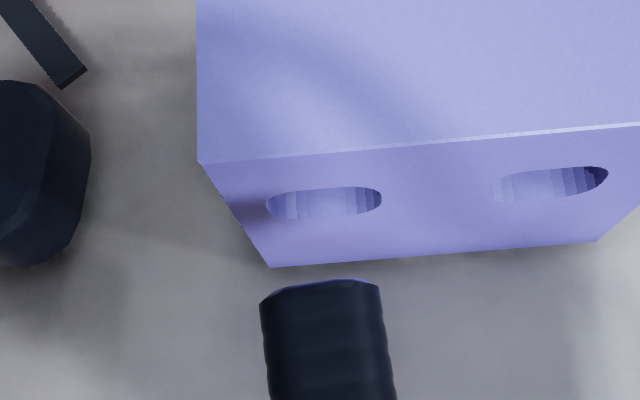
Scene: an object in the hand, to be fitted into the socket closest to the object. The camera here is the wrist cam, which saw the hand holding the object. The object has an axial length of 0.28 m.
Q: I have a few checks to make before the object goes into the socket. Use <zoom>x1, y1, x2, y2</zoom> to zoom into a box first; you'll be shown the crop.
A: <zoom>140, 100, 440, 400</zoom>
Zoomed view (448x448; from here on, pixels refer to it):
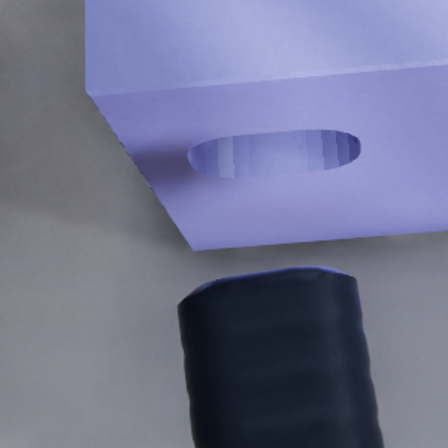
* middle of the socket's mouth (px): (274, 155)
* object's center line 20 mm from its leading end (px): (284, 412)
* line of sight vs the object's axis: 75 deg
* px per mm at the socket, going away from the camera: 1.8
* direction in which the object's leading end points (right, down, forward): [-0.14, -0.91, 0.38]
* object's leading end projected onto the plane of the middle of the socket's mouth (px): (257, 145)
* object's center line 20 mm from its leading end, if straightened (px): (274, 414)
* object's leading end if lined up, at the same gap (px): (284, 292)
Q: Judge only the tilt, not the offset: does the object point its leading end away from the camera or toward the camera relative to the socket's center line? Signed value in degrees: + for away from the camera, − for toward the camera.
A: +4
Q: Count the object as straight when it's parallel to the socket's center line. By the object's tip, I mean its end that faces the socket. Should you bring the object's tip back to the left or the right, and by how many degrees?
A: The right, 5°
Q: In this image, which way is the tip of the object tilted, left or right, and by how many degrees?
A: Left, 5 degrees
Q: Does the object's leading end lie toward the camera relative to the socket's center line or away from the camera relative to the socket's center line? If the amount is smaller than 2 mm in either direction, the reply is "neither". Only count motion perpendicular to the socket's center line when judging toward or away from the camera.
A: toward
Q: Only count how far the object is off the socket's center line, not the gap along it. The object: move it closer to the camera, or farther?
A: Farther
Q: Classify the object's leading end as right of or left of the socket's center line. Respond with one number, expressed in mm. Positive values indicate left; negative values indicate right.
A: +2.9
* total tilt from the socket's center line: 6 deg
